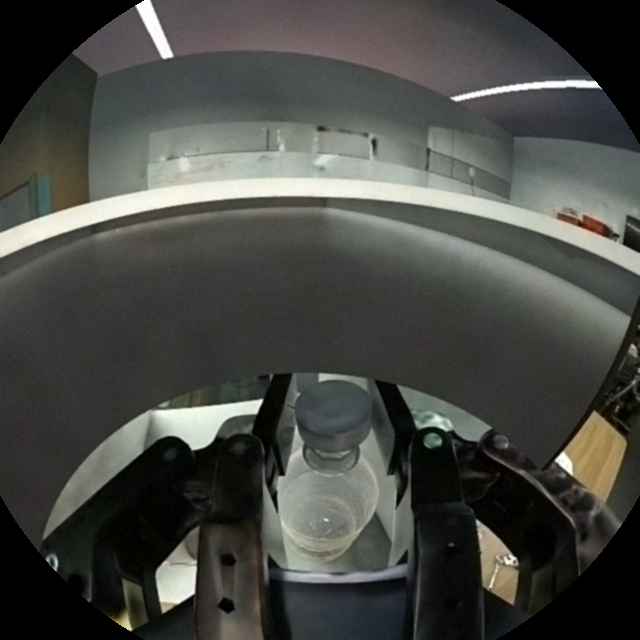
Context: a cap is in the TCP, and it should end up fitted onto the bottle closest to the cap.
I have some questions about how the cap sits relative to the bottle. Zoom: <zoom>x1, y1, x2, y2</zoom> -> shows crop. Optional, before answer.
<zoom>270, 340, 430, 500</zoom>
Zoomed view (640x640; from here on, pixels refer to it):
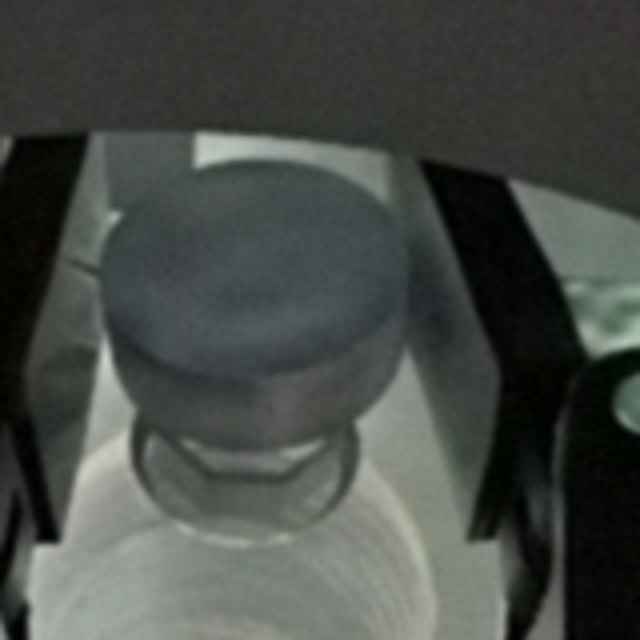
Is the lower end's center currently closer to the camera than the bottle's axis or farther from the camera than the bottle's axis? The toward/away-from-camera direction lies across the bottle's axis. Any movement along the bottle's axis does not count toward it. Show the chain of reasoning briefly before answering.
Lower end at (257, 335), bottle at (249, 405)
Gap along the axis ≈ 19.6 mm
Pushed straight on, it lands at (244, 443)
Its miss has a component of 38.8 px closer to the camera
Scale that way ≈ 7.27 px/mm
Offset = 38.8 / 7.27 = 5.3 mm
So: closer
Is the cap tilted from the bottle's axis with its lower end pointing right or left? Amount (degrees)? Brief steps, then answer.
Lower end at (257, 335)
10 mm back along its center line: (252, 263)
If it were straight, that would be at (265, 265)
The difference has a component of 12.6 px left
At about 11.35 px/mm, that's 12.6 / 11.35 = 1.1 mm
Its top leans asin(1.1 / 10) = 6° that way, so its lower end points right
So: 6 deg right
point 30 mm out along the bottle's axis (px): (270, 220)
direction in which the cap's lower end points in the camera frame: [0.08, 0.90, 0.44]
